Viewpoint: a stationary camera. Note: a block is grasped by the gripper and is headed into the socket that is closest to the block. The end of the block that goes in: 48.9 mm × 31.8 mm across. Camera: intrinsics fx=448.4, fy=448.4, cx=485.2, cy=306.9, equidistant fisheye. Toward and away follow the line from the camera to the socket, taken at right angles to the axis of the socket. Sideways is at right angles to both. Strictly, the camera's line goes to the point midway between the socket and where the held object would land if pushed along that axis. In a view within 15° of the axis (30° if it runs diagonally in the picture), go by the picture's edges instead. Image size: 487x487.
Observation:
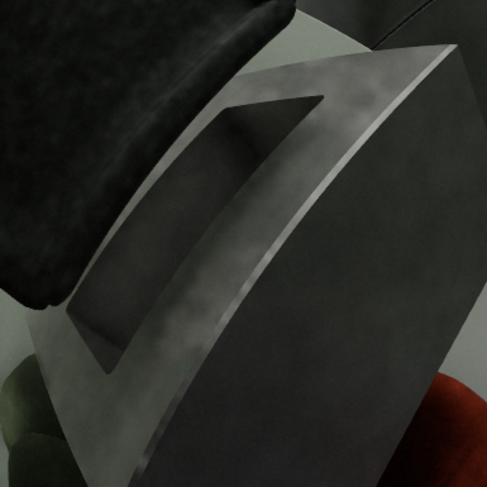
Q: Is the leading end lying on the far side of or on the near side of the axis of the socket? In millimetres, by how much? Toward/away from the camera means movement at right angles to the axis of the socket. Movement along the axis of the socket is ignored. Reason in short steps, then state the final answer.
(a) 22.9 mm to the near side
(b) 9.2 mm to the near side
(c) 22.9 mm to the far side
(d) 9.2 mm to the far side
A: Leading end at (156, 159), socket at (171, 206)
Gap along the axis ≈ 10.0 mm
Pushed straight in, it lands at (198, 206)
Its miss has a component of 20.2 px to the near side
Scale that way ≈ 2.19 px/mm
Offset = 20.2 / 2.19 = 9.2 mm
=> b
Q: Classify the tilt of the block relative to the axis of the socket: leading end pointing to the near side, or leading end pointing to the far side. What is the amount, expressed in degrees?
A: near side, 12°
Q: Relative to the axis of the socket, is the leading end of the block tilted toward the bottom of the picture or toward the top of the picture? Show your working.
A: Leading end at (156, 159)
20 mm back along its center line: (59, 67)
If it were straight, that would be at (68, 51)
The difference has a component of 16.8 px toward the bottom of the picture
At about 8.09 px/mm, that's 16.8 / 8.09 = 2.1 mm
Its back end leans asin(2.1 / 20) = 6° that way, so its leading end points toward the top of the picture
=> up
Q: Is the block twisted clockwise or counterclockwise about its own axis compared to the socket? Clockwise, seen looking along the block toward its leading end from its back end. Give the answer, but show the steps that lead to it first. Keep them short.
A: Across its leading end, its midline runs from (62, 304) to (253, 52)
Matched to the socket, that would run from (62, 303) to (257, 50)
So it's rolled about 3° counterclockwise
=> counterclockwise
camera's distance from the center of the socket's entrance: 7.9 cm
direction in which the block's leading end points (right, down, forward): [0.47, 0.52, 0.72]
